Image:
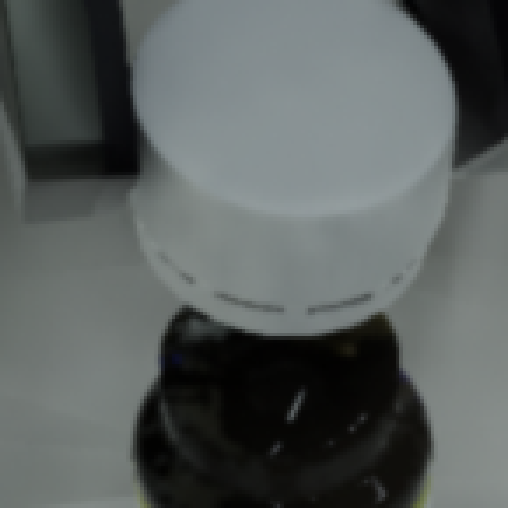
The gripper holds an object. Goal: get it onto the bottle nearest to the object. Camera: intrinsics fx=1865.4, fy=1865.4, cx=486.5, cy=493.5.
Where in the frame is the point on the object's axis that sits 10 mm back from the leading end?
[292, 123]

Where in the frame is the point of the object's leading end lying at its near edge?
[285, 339]

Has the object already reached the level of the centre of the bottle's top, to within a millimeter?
No

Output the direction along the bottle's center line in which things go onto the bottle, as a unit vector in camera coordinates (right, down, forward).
[-0.07, 0.63, 0.78]

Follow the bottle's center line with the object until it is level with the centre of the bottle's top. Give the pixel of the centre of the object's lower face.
[287, 350]

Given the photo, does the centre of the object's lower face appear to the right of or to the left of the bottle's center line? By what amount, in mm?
Right, 0.5 mm

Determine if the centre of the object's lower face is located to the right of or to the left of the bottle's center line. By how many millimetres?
Right, 0.5 mm

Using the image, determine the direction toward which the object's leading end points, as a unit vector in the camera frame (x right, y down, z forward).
[-0.15, 0.50, 0.85]

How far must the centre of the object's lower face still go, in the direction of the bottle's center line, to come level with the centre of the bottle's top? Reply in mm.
13.6 mm

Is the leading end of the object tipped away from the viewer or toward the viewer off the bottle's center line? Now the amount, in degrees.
Away, 9 degrees

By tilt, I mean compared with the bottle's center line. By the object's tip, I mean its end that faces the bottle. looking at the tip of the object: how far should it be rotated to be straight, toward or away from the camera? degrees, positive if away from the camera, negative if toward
-9°

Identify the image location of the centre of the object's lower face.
[283, 218]

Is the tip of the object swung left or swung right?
It's swung left.

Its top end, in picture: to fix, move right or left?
left

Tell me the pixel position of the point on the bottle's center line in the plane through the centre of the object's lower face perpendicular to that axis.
[276, 222]

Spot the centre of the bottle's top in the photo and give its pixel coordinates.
[280, 354]

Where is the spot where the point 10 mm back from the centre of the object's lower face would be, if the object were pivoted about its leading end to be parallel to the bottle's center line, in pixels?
[280, 107]

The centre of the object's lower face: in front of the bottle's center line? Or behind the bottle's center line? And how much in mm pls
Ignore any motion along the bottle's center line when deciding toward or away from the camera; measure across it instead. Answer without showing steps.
Behind, 0.3 mm

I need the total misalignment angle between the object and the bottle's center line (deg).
10 degrees
